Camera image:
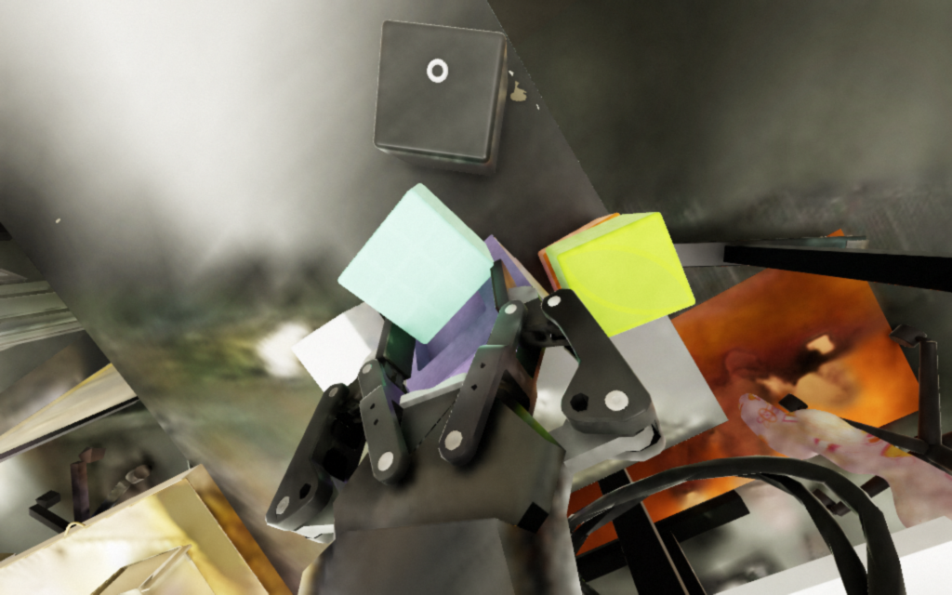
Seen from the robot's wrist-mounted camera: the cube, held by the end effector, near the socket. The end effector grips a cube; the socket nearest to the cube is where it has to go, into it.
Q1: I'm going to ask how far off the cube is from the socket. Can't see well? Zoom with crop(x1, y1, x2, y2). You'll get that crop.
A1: crop(290, 150, 600, 460)
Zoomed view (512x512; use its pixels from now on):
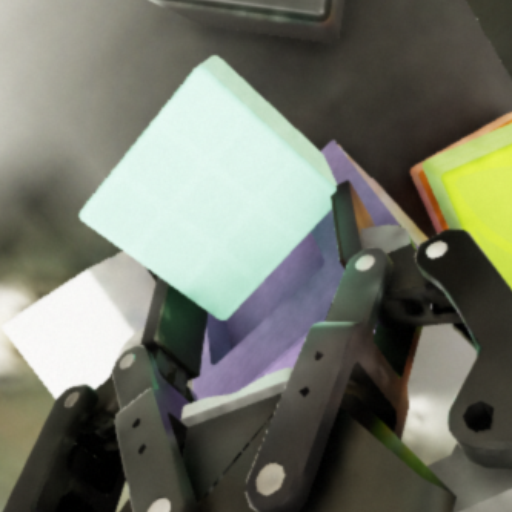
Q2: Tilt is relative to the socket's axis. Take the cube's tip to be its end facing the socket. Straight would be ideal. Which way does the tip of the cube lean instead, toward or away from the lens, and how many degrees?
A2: Toward the lens, 12.7°
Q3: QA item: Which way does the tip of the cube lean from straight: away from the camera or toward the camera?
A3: The tip leans 12.7° toward the camera.
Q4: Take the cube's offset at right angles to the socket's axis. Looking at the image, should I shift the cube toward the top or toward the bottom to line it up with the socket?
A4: Shift it toward the bottom of the image.
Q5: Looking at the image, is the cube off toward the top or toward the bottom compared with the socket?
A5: It's off toward the top of the image.
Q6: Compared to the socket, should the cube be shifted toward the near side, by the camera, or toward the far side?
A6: Toward the far side, 22.2 mm.
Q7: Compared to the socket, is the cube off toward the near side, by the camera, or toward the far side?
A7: Toward the near side, 22.2 mm.
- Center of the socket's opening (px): (256, 276)
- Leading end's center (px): (279, 233)
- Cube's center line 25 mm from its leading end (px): (227, 191)
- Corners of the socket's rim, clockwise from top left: (201, 286), (294, 196), (326, 263), (211, 368)
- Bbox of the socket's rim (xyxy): [201, 196, 326, 368]
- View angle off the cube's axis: 75.0°
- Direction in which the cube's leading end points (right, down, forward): [0.74, 0.60, 0.31]
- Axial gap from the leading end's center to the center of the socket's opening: 15.2 mm
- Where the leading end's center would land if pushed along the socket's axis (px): (306, 255)
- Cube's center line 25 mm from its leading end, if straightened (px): (230, 193)
